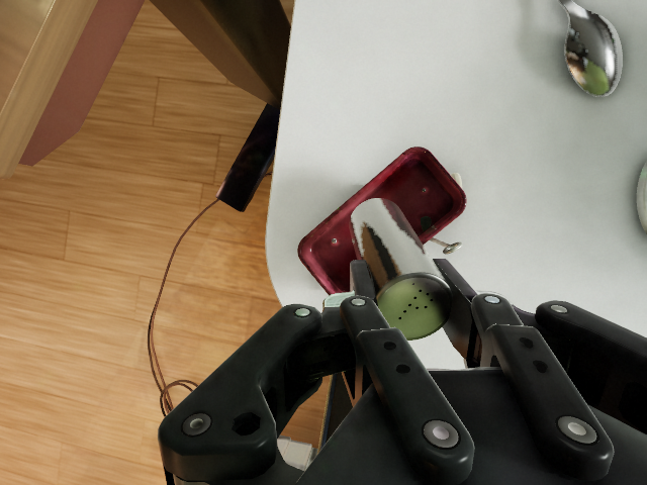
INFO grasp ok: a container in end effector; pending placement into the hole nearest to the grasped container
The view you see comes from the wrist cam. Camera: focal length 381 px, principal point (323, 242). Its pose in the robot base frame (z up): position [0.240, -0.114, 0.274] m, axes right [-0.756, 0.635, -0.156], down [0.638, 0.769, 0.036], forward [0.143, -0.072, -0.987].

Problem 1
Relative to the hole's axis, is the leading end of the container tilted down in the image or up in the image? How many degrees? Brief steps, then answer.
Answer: Leading end at (376, 223)
50 mm back along its center line: (395, 267)
If it were straight, that would be at (373, 222)
The difference has a component of 45.4 px down in the image
At about 2.26 px/mm, that's 45.4 / 2.26 = 20.1 mm
Its rear end leans asin(20.1 / 50) = 24° that way, so its leading end points up in the image
Answer: Up, 24 degrees
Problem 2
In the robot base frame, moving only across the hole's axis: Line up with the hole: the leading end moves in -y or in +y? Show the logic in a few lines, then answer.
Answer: Move right ≈ 1.5 mm, along [-0.77, 0.64, 0.00]
Move down in the image ≈ 1.7 mm, along [0.64, 0.77, 0.00]
y: 1.5 × 0.64 + 1.7 × 0.77 = 2.3 mm
Answer: +y
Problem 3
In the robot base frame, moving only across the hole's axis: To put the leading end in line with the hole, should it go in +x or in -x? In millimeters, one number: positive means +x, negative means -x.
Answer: 0.0
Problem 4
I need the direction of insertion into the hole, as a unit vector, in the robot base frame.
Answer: [0.00, 0.00, -1.00]
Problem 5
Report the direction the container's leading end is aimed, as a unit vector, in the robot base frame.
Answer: [-0.11, -0.43, -0.90]
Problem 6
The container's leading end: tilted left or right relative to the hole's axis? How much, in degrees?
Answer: Left, 11 degrees
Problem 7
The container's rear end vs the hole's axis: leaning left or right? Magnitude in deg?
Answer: Right, 11 degrees
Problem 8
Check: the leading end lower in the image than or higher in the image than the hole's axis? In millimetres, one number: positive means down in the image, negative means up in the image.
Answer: -1.7
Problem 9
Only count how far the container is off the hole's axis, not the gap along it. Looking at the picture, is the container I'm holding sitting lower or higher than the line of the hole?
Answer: higher
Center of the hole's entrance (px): (379, 226)
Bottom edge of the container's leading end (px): (374, 248)
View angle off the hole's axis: 1 degree
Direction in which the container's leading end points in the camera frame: [-0.05, -0.44, 0.90]
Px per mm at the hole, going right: 1.7
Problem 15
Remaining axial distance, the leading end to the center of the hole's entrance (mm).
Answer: Can't tell exactly from nearly end-on: about 5 to 29 mm. A side view would help.
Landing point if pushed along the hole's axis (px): (376, 223)
